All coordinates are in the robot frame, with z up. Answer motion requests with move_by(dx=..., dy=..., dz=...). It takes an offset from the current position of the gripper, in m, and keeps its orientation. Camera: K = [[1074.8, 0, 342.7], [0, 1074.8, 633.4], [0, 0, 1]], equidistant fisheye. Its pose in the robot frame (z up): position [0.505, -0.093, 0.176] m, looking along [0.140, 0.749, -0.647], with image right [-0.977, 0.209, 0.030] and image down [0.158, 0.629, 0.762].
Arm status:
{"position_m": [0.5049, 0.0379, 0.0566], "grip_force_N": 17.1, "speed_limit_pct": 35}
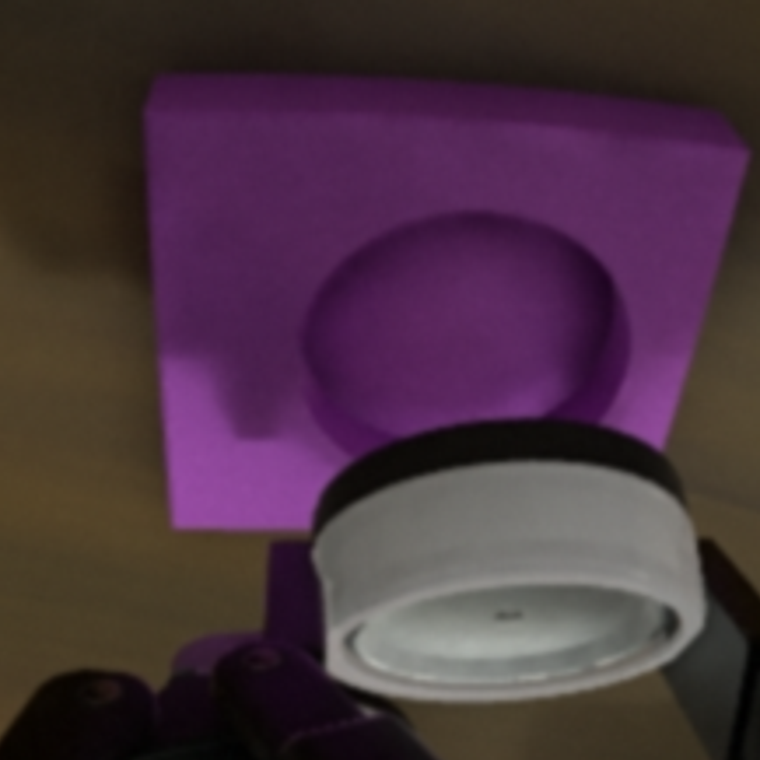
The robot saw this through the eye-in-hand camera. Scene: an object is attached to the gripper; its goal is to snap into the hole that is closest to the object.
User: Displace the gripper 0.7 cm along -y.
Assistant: move_by(dx=0.0000, dy=-0.0070, dz=0.0000)

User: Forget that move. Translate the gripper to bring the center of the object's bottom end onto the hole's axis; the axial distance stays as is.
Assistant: move_by(dx=0.0006, dy=-0.0026, dz=0.0000)
